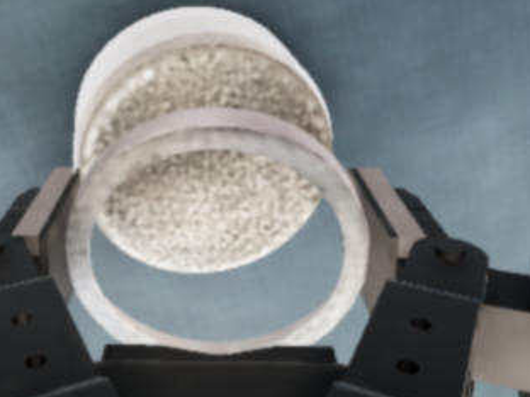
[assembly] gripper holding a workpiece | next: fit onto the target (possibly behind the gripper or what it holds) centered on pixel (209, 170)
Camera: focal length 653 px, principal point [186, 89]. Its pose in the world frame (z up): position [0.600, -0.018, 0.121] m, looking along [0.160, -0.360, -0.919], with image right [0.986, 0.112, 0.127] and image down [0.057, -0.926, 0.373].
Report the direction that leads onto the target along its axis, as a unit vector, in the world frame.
[0.00, 0.00, -1.00]
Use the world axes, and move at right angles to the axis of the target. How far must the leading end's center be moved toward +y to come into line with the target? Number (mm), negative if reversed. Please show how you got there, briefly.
Move to the right ≈ 3.0 mm, along [0.93, 0.37, 0.00]
Move away from the viewer ≈ -12.3 mm, along [0.37, -0.93, 0.00]
y: 3.0 × 0.37 + -12.3 × -0.93 = 12.5 mm
=> +12.5
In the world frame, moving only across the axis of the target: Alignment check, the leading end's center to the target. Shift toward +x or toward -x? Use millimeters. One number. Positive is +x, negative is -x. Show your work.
Move to the right ≈ 3.0 mm, along [0.93, 0.37, 0.00]
Move away from the viewer ≈ -12.3 mm, along [0.37, -0.93, 0.00]
x: 3.0 × 0.93 + -12.3 × 0.37 = -1.8 mm
=> -1.8
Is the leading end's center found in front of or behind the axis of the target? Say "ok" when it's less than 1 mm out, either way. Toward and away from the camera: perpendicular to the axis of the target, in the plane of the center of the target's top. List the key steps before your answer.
Leading end at [215, 236], target at [209, 170]
Gap along the axis ≈ 6.6 mm
Pushed straight on, it lands at [210, 219]
Its miss has a component of 47.5 px away from the viewer
Scale that way ≈ 3.86 px/mm
Offset = 47.5 / 3.86 = 12.3 mm
=> Behind
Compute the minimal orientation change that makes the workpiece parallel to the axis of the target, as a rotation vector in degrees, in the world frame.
[-3, 9, 0]
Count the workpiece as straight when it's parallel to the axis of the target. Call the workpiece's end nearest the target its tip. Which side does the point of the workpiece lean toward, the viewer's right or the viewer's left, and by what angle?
The viewer's right, 10°
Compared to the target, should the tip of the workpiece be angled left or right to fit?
Left.
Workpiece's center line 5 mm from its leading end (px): [215, 251]
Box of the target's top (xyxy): [80, 49, 334, 275]
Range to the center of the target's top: 14.3 cm
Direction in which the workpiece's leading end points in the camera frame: [0.03, -0.41, 0.91]
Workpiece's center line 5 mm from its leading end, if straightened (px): [219, 250]
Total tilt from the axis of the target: 10 deg
